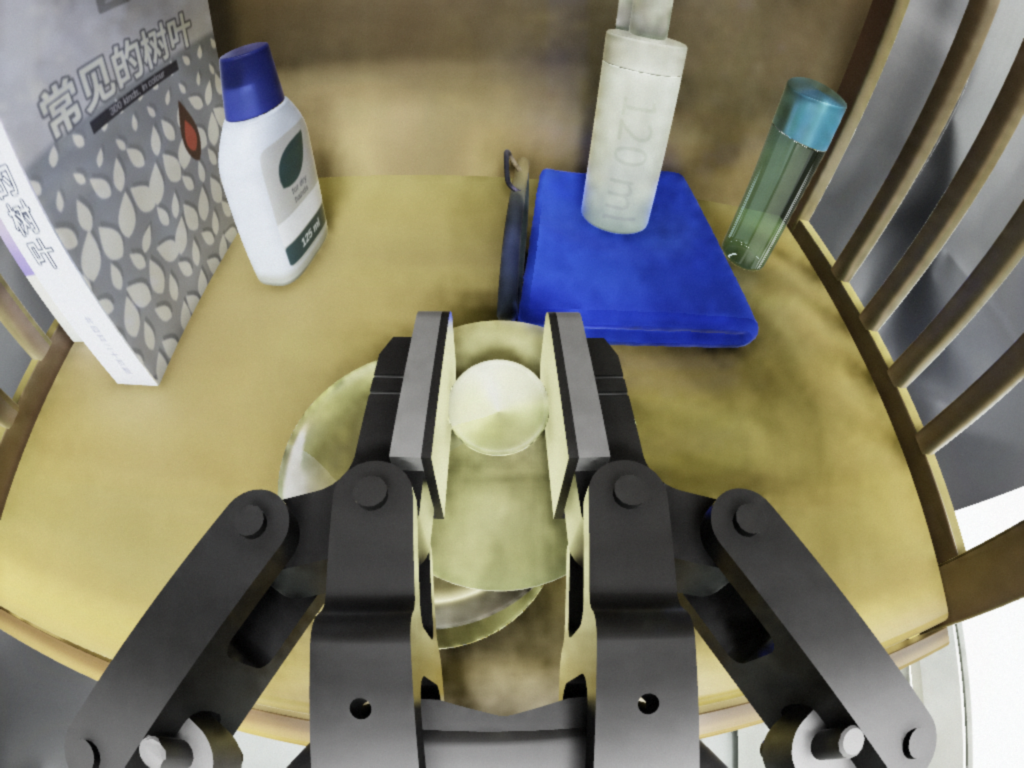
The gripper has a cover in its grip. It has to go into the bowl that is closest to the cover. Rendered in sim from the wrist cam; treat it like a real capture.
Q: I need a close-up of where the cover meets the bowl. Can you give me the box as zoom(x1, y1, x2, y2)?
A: zoom(240, 158, 850, 768)
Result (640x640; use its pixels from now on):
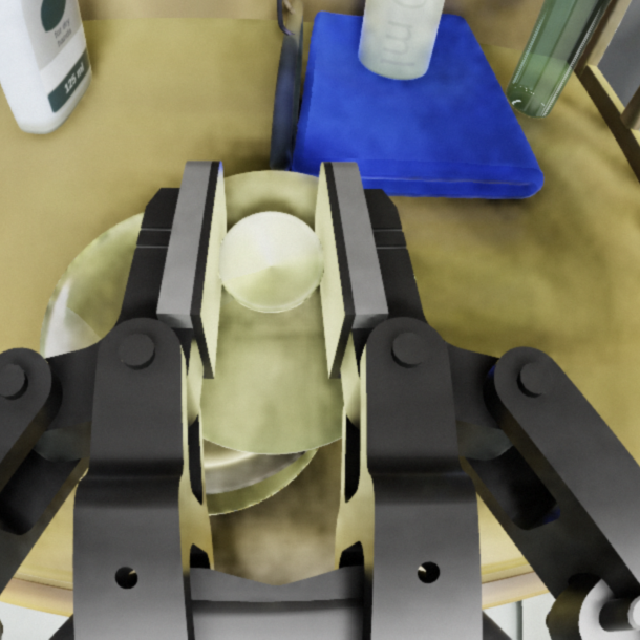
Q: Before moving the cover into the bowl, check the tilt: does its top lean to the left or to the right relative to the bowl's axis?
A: left
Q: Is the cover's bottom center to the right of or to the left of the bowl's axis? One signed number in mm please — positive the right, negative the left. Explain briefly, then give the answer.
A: Bottom at x=271, y=301, bowl at x=190, y=330
Gap along the axis ≈ 15.9 mm
Pushed straight in, it lands at x=268, y=328
Its miss has a component of 78.4 px to the right
Scale that way ≈ 3.63 px/mm
Offset = 78.4 / 3.63 = 21.6 mm
Answer: 21.6
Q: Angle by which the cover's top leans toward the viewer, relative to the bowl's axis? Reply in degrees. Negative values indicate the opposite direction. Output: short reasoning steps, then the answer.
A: Bottom at x=271, y=301
20 mm back along its center line: x=271, y=274
If it were straight, that would be at x=276, y=258
The difference has a component of 14.9 px toward the viewer
At about 4.05 px/mm, that's 14.9 / 4.05 = 3.7 mm
Its top leans asin(3.7 / 20) = 11° that way, so its bottom points away from the viewer
Answer: 11
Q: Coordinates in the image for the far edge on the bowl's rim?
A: x=190, y=209
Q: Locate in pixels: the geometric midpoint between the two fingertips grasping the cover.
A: x=271, y=217
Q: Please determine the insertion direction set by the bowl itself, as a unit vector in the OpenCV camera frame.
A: [-0.08, 0.57, 0.82]
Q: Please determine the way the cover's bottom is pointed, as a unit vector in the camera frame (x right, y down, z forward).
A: [-0.02, 0.41, 0.91]
